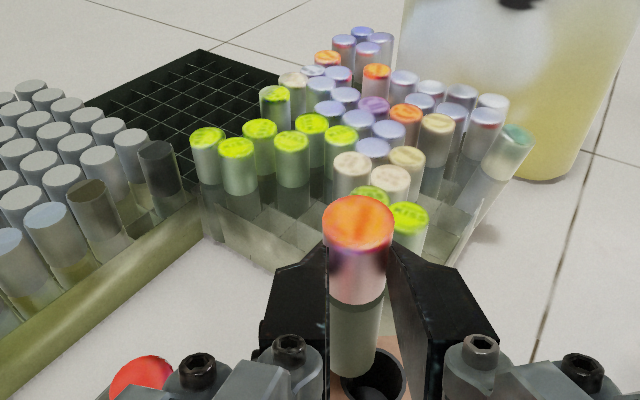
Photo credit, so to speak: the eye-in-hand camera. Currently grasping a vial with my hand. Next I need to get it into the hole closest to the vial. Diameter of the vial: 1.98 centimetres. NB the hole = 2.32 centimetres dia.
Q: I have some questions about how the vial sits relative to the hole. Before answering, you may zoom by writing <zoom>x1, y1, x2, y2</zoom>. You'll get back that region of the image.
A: <zoom>240, 180, 460, 400</zoom>
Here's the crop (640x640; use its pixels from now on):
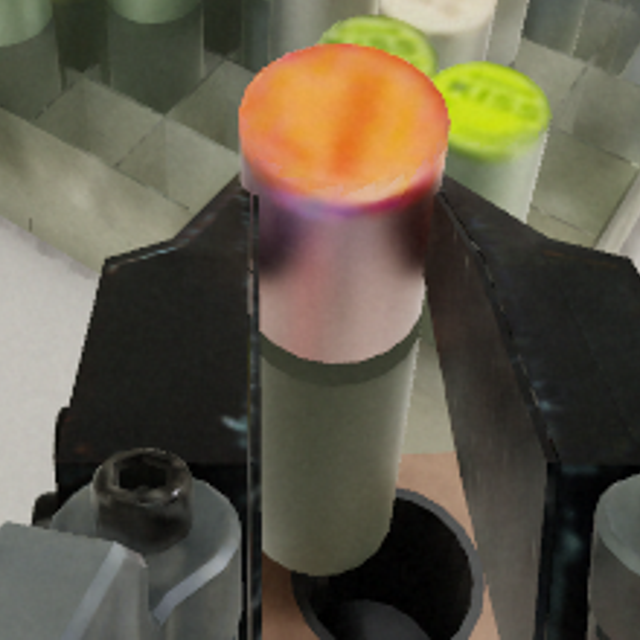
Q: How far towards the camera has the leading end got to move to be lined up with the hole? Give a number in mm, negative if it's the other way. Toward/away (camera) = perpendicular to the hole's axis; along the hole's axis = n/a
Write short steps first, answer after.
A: Leading end at [317, 509], hole at [387, 574]
Gap along the axis ≈ 9.2 mm
Pushed straight in, it lands at [313, 542]
Its miss has a component of 15.4 px farther from the camera
Scale that way ≈ 6.87 px/mm
Offset = 15.4 / 6.87 = 2.2 mm
=> 2.2
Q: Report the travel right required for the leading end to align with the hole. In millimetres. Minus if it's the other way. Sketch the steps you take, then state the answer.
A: Leading end at [317, 509], hole at [387, 574]
Gap along the axis ≈ 9.2 mm
Pushed straight in, it lands at [313, 542]
Its miss has a component of 77.9 px left
Scale that way ≈ 7.33 px/mm
Offset = 77.9 / 7.33 = 10.6 mm
=> 10.6
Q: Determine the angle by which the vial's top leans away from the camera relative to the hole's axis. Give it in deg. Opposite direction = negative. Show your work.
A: If it were straight, the vial would be seen about 29° from end-on
It's seen about 27° from end-on
Its top leans 29 - 27 = 2° closer to the camera, so its leading end points farther from the camera
=> -2
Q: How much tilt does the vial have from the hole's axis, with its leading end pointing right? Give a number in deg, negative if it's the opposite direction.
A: 1
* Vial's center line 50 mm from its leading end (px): [332, 288]
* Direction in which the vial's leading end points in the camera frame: [0.01, 0.72, 0.69]
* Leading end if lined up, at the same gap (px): [393, 541]
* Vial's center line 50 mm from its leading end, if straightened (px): [343, 276]
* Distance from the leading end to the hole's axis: 10.9 mm
